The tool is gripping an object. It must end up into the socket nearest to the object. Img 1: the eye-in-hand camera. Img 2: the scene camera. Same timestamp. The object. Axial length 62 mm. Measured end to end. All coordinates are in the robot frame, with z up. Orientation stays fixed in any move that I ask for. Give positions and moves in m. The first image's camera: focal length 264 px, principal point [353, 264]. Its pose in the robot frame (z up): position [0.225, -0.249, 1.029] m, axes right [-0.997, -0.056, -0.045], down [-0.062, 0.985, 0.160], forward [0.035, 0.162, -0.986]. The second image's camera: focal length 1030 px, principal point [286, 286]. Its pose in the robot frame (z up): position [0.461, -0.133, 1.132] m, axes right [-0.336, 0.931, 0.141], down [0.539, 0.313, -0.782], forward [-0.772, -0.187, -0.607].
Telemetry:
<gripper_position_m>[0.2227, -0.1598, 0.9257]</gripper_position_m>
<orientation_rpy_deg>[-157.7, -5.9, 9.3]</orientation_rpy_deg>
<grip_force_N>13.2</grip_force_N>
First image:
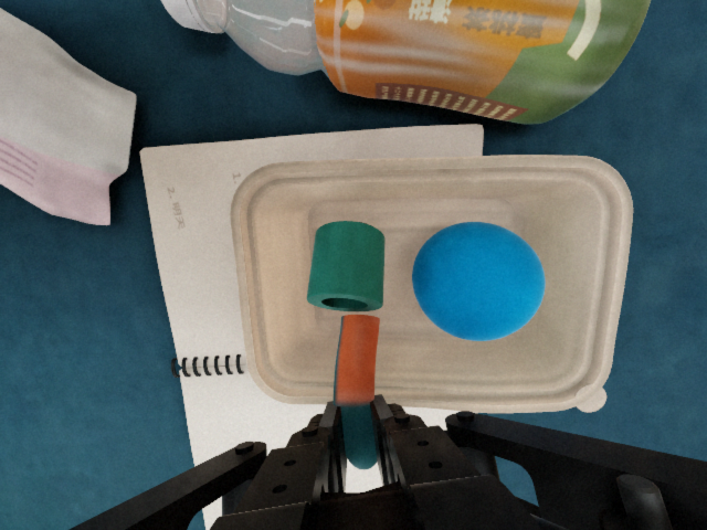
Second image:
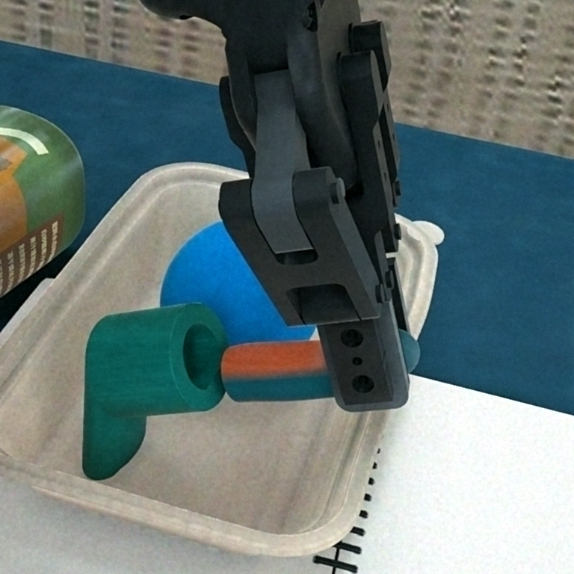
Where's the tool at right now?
[0.2227, -0.1598, 0.9257]
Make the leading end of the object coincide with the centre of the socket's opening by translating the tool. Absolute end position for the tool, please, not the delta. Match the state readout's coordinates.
[0.2304, -0.1693, 0.9353]
